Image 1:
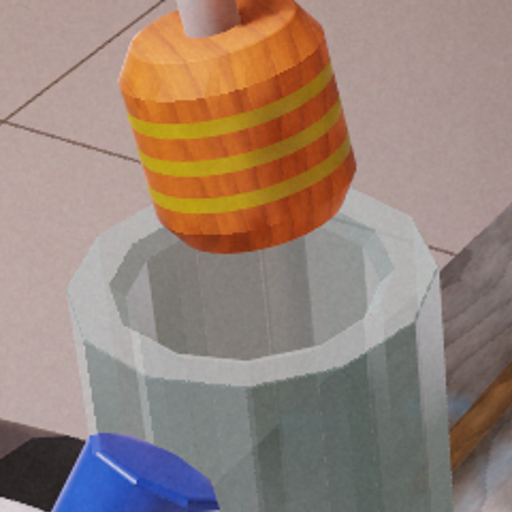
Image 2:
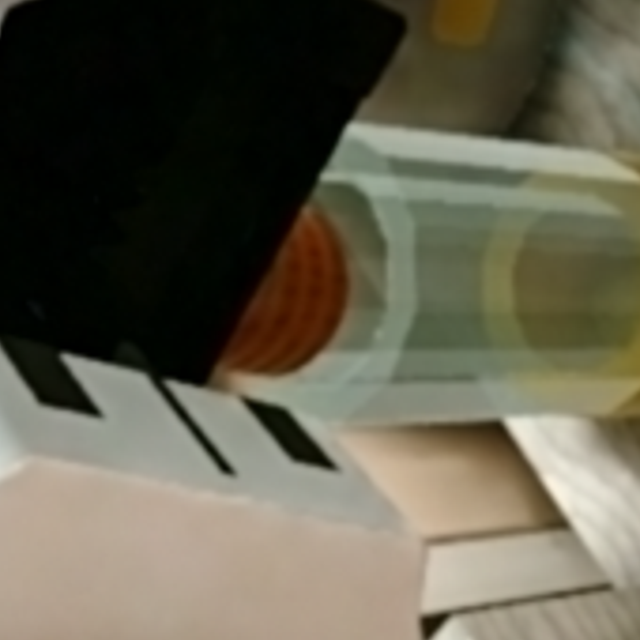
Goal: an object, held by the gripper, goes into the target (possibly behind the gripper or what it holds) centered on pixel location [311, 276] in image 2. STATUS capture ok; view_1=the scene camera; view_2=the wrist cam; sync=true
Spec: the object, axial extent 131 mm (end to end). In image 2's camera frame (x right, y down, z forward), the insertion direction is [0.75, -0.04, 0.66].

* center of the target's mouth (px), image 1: (251, 276)
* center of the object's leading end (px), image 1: (263, 215)
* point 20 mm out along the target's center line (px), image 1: (236, 141)
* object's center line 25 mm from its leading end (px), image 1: (214, 33)
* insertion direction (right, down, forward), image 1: [0.10, 0.80, 0.59]
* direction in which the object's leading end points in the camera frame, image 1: [0.25, 0.86, 0.45]
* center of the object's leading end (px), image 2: (293, 294)
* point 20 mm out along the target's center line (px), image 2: (205, 273)
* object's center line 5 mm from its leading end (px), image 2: (271, 289)
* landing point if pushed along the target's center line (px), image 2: (326, 294)
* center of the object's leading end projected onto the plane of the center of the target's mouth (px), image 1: (267, 258)
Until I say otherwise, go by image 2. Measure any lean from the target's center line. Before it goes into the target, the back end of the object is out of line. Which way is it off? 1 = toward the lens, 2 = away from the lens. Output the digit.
1
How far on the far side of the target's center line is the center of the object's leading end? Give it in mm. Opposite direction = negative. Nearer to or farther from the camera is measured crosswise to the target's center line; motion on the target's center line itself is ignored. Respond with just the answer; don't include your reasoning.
-4
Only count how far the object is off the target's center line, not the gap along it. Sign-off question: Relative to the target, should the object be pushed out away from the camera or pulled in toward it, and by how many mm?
Out away from the camera, 4 mm
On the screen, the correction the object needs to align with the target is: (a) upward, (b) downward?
(a) upward
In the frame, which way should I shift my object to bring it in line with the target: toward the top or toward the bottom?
top
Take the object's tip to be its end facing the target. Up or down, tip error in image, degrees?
Down 7.1°
